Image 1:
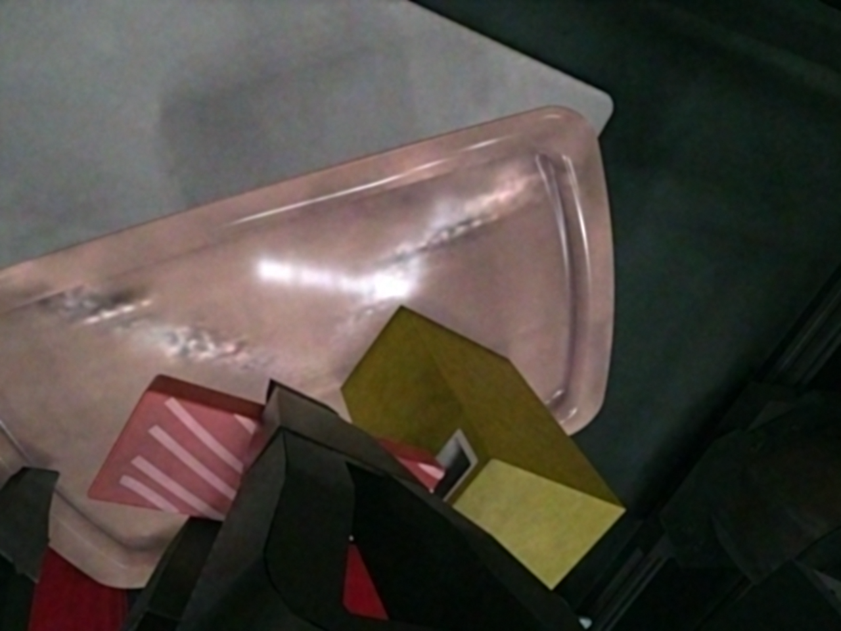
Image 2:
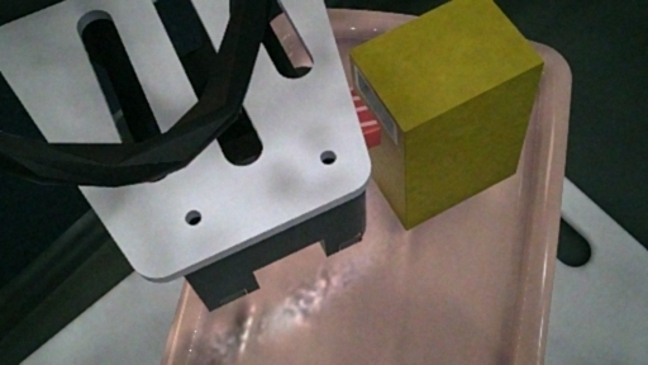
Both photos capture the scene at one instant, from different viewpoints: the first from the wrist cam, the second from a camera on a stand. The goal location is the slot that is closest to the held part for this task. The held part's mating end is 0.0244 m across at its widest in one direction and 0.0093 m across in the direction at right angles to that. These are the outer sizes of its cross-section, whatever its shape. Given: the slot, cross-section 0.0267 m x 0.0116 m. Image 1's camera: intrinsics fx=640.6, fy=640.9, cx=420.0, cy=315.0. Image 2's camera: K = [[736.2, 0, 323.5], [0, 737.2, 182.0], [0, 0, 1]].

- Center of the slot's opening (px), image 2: [375, 104]
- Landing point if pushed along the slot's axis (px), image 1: [430, 503]
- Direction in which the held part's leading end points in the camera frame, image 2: [0.90, -0.35, 0.24]
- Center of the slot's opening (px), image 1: [434, 485]
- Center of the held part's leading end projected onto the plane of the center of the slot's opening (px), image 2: [380, 107]
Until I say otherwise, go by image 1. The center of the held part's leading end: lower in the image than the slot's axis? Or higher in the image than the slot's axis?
Lower
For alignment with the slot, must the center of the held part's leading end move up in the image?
Yes
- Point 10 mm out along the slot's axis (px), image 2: [351, 116]
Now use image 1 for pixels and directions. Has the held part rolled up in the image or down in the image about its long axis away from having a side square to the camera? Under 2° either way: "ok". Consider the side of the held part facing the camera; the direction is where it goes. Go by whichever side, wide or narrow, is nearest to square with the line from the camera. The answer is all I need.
Down
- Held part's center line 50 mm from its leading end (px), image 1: [250, 462]
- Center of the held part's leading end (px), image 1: [414, 498]
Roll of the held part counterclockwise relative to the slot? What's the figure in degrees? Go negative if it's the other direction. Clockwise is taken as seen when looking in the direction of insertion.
9
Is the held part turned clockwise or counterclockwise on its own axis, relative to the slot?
Counterclockwise
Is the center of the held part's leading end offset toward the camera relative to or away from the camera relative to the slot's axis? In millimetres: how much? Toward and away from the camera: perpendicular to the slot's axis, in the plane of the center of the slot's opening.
0 mm
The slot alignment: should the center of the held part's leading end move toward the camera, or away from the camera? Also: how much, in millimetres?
0 mm
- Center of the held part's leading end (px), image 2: [366, 114]
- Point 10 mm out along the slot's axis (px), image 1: [406, 476]
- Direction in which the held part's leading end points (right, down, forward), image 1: [0.69, 0.33, 0.64]
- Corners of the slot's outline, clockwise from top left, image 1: [456, 435], [472, 464], [413, 536], [400, 504]
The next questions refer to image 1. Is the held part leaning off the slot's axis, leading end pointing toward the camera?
No
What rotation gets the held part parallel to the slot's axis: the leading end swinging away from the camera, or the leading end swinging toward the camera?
Toward
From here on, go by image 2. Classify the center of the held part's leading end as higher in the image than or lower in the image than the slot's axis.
Lower
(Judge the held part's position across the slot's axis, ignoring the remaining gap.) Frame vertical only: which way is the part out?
Toward the bottom
